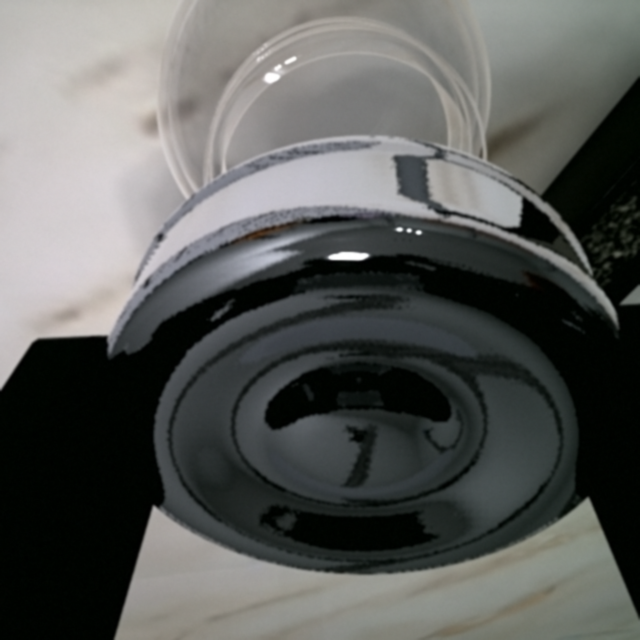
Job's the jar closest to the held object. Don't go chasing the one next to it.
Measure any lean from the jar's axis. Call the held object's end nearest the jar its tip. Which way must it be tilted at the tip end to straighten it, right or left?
left

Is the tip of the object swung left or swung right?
It's swung right.

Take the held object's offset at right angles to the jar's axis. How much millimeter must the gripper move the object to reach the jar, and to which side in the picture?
5.1 mm to the right

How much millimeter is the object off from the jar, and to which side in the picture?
5.1 mm to the left

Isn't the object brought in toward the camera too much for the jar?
No
